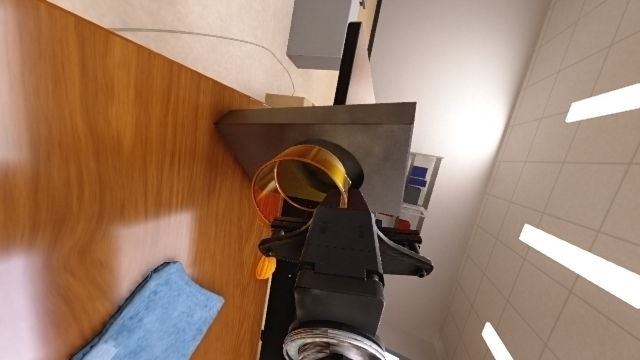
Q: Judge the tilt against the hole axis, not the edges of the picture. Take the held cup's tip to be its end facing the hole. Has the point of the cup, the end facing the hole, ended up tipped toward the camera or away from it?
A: Away from it

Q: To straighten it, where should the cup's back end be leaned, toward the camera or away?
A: It should be leaned away from the camera.

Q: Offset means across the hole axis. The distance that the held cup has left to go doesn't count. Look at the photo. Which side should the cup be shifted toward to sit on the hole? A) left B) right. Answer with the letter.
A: B

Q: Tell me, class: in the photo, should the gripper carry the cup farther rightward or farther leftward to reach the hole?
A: It should carry it farther rightward.
